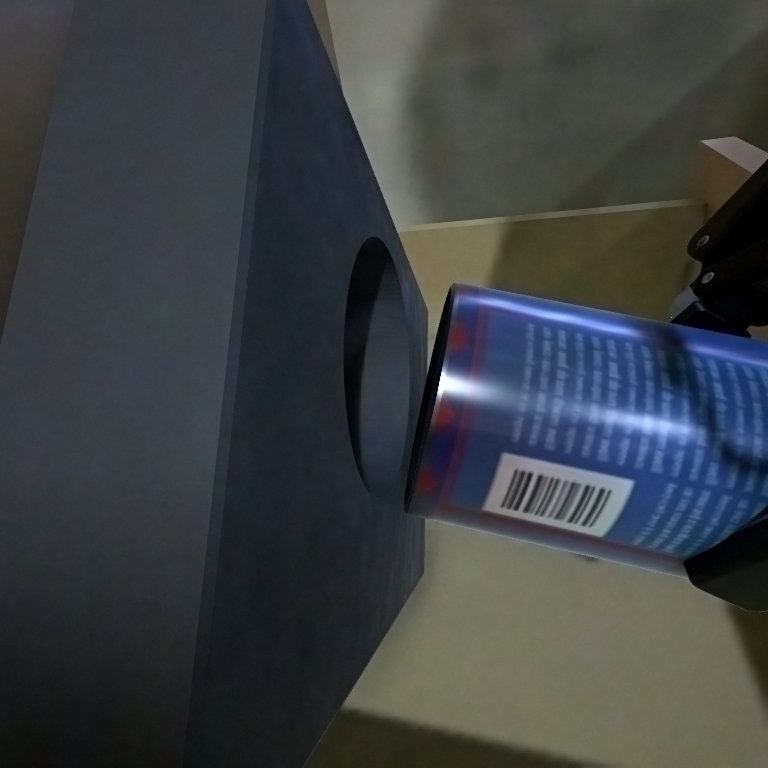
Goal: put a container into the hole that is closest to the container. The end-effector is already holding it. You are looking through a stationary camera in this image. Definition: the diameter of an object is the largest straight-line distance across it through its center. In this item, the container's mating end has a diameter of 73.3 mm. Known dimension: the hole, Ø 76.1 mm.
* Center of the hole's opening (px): [386, 369]
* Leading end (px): [426, 396]
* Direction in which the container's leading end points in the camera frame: [-0.98, -0.21, 0.07]
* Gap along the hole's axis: 10.6 mm
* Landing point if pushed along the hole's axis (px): [394, 396]
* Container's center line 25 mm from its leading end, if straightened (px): [507, 396]
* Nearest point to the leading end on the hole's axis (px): [420, 368]
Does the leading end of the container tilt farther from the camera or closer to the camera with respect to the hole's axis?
Closer
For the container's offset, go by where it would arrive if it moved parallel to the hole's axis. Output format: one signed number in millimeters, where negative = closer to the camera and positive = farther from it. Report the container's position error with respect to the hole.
10.6
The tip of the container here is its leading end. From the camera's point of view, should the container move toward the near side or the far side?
Toward the near side.
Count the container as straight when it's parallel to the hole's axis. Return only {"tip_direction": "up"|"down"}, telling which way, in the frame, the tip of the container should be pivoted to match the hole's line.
{"tip_direction": "down"}
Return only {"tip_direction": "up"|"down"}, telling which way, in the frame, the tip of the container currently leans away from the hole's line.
{"tip_direction": "up"}
